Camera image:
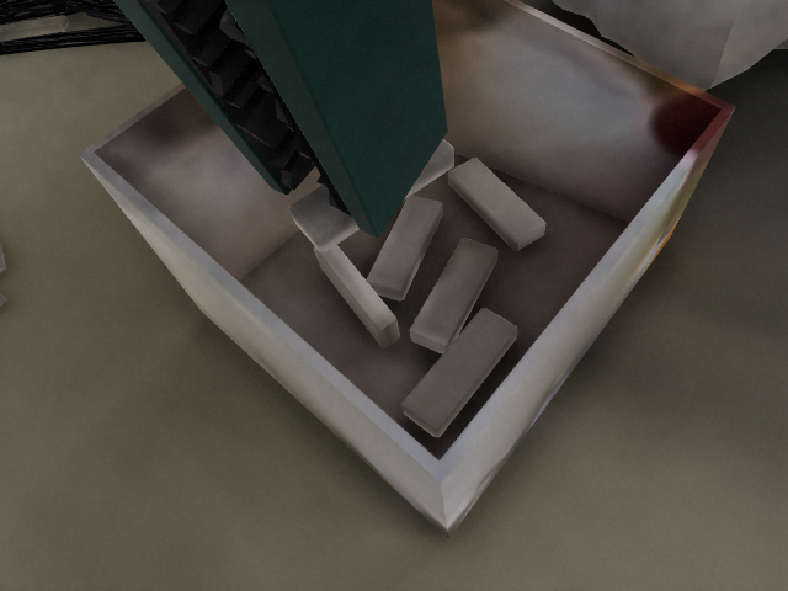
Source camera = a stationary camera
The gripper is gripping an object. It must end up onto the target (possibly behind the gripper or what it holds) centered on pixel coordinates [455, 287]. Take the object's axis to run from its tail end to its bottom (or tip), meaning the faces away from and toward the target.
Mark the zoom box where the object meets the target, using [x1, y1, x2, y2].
[160, 10, 550, 400]
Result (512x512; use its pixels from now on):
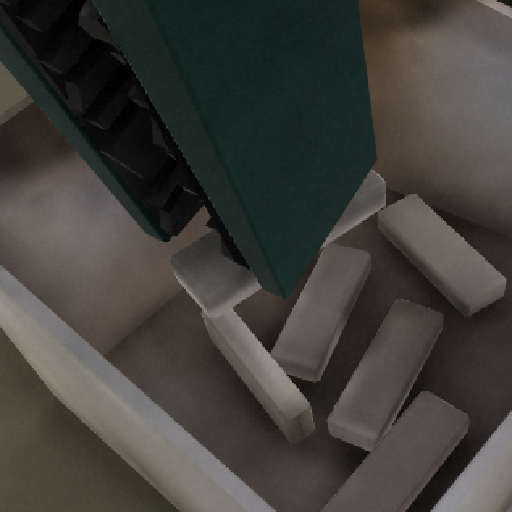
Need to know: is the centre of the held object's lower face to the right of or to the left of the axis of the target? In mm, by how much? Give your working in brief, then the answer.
Bottom at [283, 243], target at [387, 364]
Gap along the axis ≈ 36.7 mm
Pushed straight on, it lands at [309, 375]
Its miss has a component of 78.5 px to the left
Scale that way ≈ 5.21 px/mm
Offset = 78.5 / 5.21 = 15.1 mm
Answer: left, 15.1 mm
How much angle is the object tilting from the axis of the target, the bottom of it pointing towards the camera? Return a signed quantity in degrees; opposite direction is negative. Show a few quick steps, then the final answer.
Bottom at [283, 243]
10 mm back along its center line: [272, 194]
If it were straight, that would be at [274, 193]
The difference has a component of 1.6 px nearer to the camera
At about 5.06 px/mm, that's 1.6 / 5.06 = 0.3 mm
Its tail end leans asin(0.3 / 10) = 2° that way, so its bottom points further from the camera
Answer: -2
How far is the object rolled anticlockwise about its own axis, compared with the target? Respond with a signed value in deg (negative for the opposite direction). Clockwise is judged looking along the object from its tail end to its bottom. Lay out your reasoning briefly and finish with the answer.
Across its bottom, its midline runs from [194, 301] to [367, 188]
Matched to the target, that would run from [229, 325] to [332, 170]
So it's rolled about 25° clockwise
Answer: -25
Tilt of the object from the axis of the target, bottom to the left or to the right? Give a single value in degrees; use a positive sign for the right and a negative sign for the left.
1
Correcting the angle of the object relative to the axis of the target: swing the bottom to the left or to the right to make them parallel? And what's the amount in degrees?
left, 1 deg
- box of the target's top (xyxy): [324, 295, 445, 443]
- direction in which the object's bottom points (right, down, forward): [0.13, 0.51, 0.85]
